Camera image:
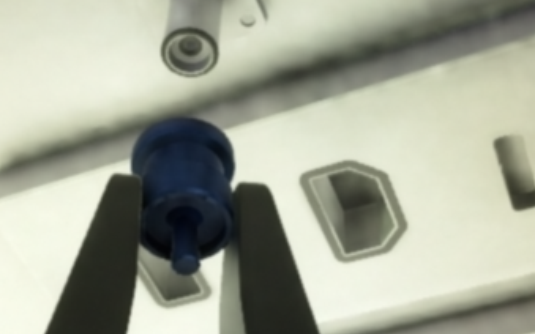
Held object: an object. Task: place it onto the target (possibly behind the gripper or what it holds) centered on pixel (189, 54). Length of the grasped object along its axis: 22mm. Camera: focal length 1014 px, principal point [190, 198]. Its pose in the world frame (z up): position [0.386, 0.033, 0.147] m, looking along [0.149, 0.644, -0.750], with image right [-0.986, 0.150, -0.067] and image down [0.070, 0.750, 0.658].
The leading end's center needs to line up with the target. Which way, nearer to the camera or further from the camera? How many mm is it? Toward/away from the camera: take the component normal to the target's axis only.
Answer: 8.6 mm nearer

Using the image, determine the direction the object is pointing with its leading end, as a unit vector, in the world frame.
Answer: [0.09, -0.02, -1.00]

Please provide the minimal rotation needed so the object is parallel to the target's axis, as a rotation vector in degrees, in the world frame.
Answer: [1, 5, 0]

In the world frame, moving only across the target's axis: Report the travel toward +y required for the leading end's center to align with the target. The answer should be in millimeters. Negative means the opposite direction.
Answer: -8.5

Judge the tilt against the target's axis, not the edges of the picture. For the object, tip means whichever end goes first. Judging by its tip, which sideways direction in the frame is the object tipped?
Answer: Left
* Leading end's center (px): [182, 156]
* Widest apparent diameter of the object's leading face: 103 px
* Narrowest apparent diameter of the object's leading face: 79 px
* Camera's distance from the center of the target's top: 14.7 cm
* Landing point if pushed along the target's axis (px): [188, 103]
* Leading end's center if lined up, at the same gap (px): [183, 106]
